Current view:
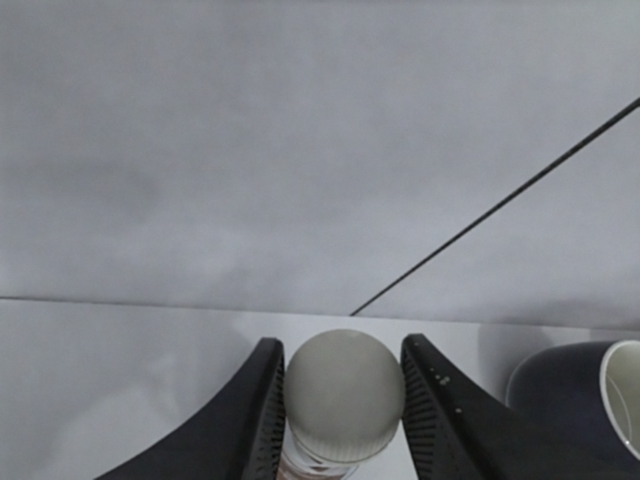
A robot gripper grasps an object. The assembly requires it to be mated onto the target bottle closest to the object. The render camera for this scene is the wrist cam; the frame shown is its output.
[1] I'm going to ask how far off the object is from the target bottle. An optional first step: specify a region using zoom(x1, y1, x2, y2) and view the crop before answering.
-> zoom(230, 280, 430, 480)
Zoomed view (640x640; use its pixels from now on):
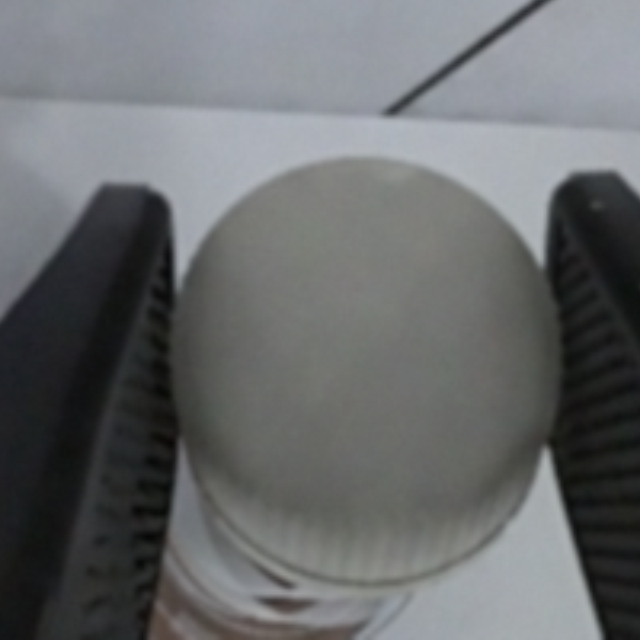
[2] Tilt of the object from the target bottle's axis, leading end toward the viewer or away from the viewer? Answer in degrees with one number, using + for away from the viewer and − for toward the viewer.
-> +15
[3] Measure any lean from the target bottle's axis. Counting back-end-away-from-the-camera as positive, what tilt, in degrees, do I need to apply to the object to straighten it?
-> 15 degrees
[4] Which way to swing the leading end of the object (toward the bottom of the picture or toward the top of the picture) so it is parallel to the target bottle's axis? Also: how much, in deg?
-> up, 20°
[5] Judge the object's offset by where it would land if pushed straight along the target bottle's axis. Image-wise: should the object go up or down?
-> Down
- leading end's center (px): (361, 400)
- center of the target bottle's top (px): (329, 468)
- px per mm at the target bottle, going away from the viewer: 10.3
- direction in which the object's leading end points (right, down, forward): [0.02, 0.67, 0.74]
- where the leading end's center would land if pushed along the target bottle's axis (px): (325, 409)
